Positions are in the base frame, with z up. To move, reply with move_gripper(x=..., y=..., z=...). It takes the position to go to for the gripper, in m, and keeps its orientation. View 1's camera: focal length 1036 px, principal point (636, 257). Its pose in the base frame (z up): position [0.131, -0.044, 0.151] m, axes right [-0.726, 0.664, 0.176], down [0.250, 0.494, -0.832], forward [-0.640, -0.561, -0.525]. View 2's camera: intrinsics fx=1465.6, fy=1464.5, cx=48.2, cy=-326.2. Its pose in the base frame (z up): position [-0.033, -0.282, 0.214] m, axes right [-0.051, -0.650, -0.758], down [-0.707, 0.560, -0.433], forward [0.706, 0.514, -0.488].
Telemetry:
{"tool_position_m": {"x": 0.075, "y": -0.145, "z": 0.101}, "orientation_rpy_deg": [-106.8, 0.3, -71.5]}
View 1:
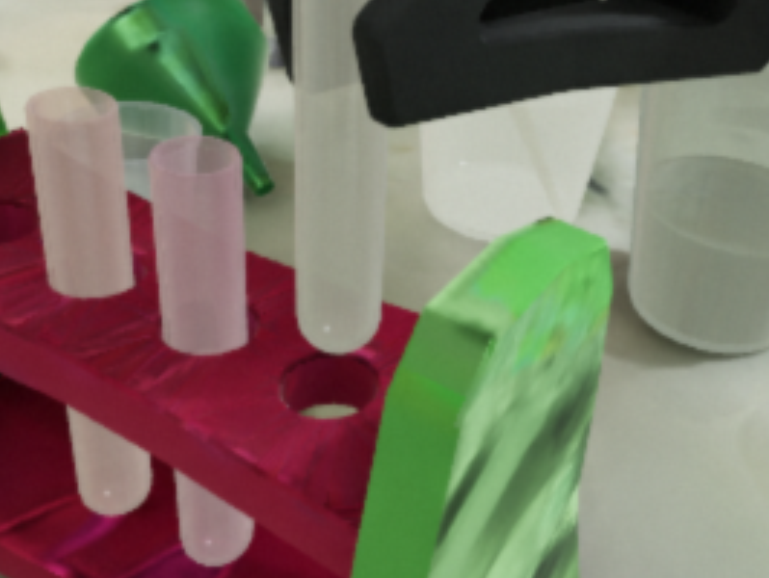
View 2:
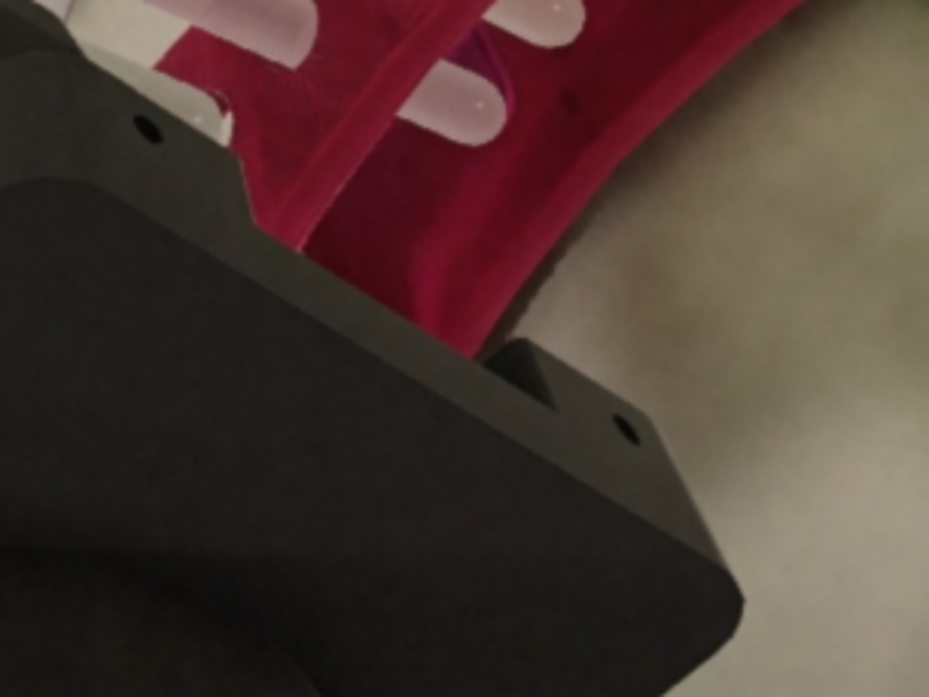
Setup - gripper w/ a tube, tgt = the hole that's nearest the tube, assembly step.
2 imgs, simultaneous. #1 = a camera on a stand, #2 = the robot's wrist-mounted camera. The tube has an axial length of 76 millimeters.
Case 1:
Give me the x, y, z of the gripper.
{"x": 0.075, "y": -0.145, "z": 0.101}
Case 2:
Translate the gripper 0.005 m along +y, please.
move_gripper(x=0.075, y=-0.140, z=0.101)
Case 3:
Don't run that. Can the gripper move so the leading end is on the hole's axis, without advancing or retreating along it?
move_gripper(x=0.079, y=-0.141, z=0.101)
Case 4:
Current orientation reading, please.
[-106.8, 0.3, -71.5]
